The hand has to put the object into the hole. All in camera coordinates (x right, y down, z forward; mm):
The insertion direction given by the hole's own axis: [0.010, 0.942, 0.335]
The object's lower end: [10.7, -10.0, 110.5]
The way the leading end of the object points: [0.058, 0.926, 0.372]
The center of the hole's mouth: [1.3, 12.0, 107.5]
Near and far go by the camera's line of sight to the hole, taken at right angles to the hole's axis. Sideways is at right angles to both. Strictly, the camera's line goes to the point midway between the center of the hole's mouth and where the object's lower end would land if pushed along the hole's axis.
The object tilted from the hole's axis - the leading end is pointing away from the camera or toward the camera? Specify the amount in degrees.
2° away
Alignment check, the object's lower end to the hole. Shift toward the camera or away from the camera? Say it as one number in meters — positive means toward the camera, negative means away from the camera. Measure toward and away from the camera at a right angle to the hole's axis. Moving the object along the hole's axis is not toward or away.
0.0107
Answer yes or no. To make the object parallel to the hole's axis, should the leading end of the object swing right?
No
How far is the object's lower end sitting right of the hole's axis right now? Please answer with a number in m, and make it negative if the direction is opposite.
0.0091
